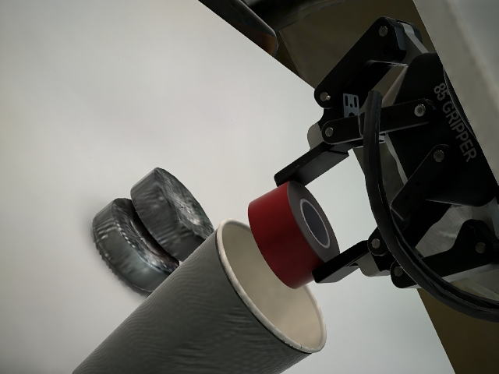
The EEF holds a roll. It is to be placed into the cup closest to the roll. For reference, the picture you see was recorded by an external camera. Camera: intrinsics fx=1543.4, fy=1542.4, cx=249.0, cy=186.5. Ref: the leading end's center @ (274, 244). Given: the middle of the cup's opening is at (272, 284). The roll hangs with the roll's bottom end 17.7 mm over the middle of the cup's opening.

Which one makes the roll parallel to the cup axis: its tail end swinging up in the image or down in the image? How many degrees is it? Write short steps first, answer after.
Leading end at (274, 244)
20 mm back along its center line: (306, 227)
If it were straight, that would be at (302, 222)
The difference has a component of 6.8 px down in the image
At about 1.89 px/mm, that's 6.8 / 1.89 = 3.6 mm
Its tail end leans asin(3.6 / 20) = 10° that way, so its leading end points up in the image
Answer: up, 10°
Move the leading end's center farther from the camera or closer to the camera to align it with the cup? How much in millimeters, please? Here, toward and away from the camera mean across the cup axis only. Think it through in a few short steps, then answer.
Leading end at (274, 244), cup at (272, 284)
Gap along the axis ≈ 17.7 mm
Pushed straight in, it lands at (250, 264)
Its miss has a component of 4.8 px closer to the camera
Scale that way ≈ 0.65 px/mm
Offset = 4.8 / 0.65 = 7.4 mm
Answer: farther, 7.4 mm
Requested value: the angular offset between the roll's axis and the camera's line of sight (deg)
72°
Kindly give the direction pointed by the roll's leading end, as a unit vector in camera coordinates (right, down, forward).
[-0.83, 0.46, 0.31]
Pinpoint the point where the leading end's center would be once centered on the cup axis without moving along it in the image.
(297, 265)
